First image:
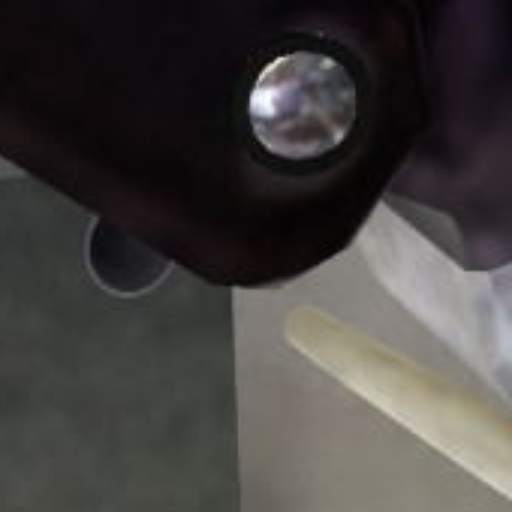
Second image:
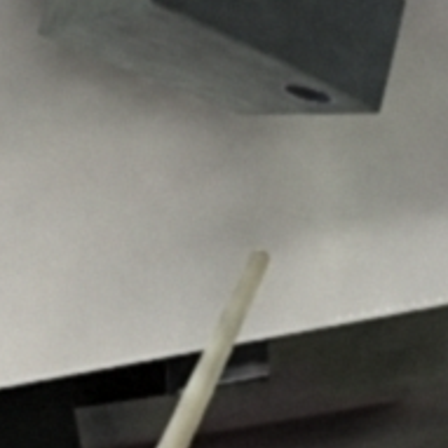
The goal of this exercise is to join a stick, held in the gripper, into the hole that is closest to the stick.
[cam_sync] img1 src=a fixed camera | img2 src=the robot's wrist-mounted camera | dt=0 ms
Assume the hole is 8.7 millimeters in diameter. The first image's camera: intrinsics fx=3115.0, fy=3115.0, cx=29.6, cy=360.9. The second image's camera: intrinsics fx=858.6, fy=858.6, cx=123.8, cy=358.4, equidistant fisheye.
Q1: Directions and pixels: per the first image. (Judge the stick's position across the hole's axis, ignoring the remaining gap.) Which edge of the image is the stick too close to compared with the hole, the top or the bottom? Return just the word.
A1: bottom
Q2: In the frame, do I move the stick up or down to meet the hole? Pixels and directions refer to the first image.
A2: up
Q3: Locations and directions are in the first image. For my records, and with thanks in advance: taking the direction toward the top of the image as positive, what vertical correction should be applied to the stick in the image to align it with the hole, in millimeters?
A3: +1.2 mm
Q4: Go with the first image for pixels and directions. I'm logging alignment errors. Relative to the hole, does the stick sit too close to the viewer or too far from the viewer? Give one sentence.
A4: It sits too far from the viewer.
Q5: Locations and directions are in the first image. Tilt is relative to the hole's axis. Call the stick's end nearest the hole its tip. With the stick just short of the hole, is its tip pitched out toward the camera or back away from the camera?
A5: Back away from the camera
